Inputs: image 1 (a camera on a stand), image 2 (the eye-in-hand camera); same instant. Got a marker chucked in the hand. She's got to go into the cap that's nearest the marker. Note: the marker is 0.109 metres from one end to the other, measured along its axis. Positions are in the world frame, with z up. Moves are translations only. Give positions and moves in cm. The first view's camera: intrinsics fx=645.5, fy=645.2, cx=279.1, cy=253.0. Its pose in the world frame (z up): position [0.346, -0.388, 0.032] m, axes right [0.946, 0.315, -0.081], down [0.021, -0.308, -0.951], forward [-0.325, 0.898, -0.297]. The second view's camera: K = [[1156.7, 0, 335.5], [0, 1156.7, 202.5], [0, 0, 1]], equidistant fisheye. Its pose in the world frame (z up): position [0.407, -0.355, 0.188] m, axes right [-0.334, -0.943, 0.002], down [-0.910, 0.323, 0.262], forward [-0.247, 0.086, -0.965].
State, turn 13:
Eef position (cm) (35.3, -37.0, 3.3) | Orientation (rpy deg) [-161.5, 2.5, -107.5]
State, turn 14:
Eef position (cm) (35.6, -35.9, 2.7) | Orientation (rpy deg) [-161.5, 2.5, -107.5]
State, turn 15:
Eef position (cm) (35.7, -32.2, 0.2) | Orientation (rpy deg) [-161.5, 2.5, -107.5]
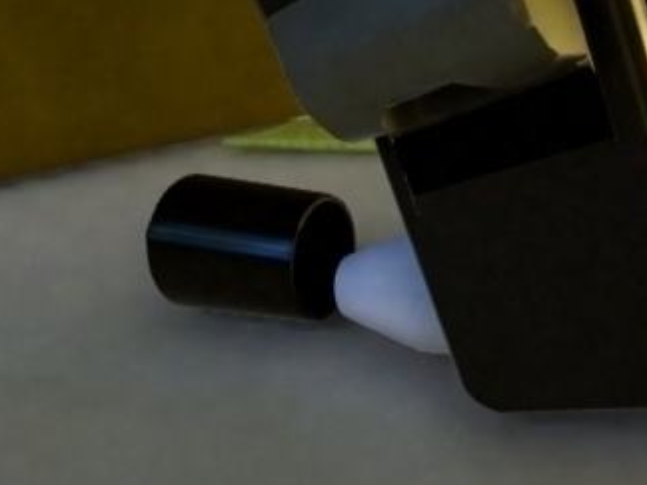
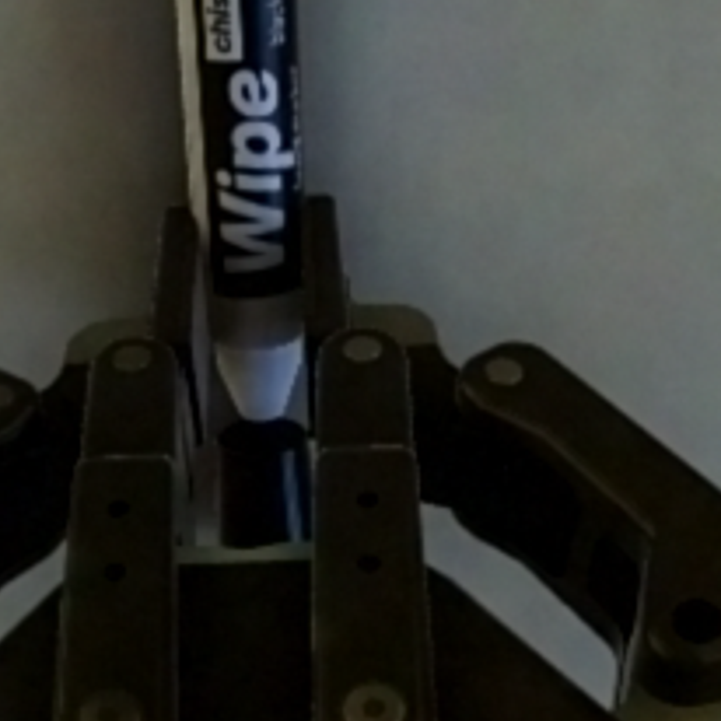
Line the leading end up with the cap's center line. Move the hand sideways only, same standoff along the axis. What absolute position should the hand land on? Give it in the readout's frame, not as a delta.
(35.7, -32.2, 0.5)
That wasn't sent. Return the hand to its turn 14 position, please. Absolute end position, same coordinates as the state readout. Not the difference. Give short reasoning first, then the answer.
Now at (35.7, -32.2, 0.2)
Move by (-0.1, -3.7, 2.5)
x: 35.7 - 0.1 = 35.6
y: -32.2 - 3.7 = -35.9
z: 0.2 + 2.5 = 2.7
Final answer: (35.6, -35.9, 2.7)
